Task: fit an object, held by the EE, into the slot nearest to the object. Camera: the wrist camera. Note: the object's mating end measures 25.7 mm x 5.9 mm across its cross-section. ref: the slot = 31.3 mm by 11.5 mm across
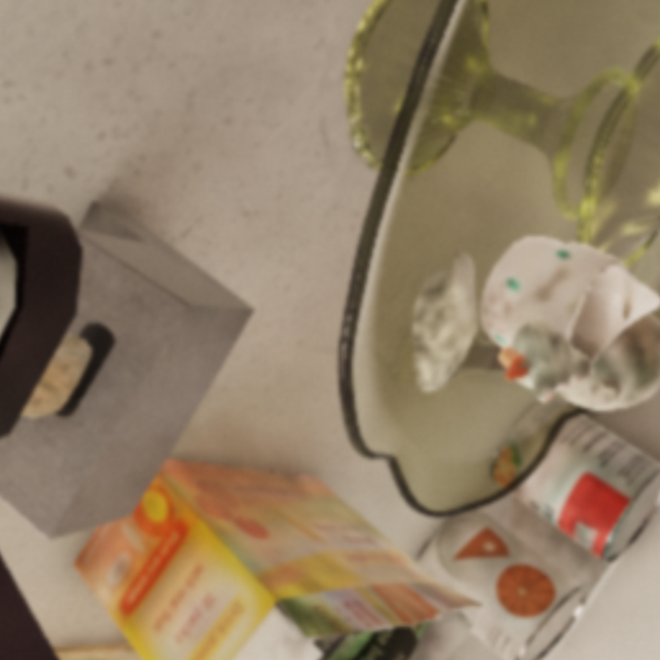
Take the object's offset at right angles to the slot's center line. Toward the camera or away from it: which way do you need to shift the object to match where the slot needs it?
Away

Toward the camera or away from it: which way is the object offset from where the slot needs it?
Toward

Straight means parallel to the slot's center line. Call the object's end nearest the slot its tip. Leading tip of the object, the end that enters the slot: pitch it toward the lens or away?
Away

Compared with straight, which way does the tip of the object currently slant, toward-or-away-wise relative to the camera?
Toward the camera

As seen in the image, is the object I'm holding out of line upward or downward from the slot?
downward

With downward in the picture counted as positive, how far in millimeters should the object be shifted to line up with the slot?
-2 mm
